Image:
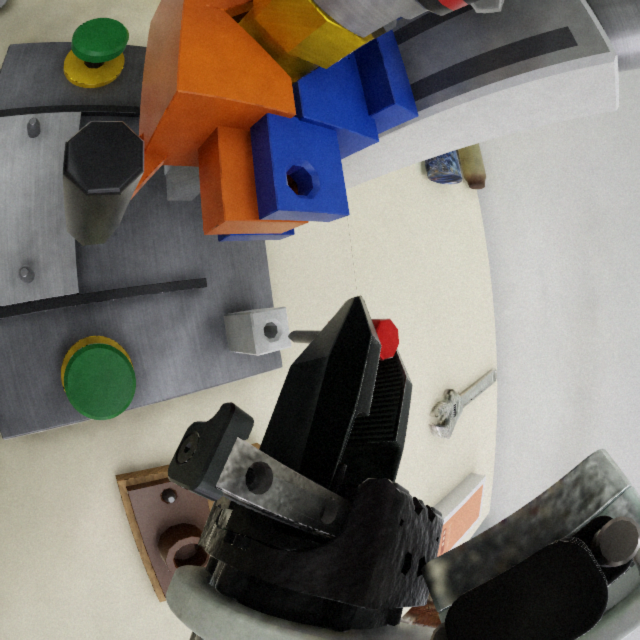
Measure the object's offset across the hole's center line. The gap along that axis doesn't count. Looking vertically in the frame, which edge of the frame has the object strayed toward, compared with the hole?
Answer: The bottom edge

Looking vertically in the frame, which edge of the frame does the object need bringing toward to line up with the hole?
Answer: The top edge

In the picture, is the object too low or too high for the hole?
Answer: It's too low in the picture.
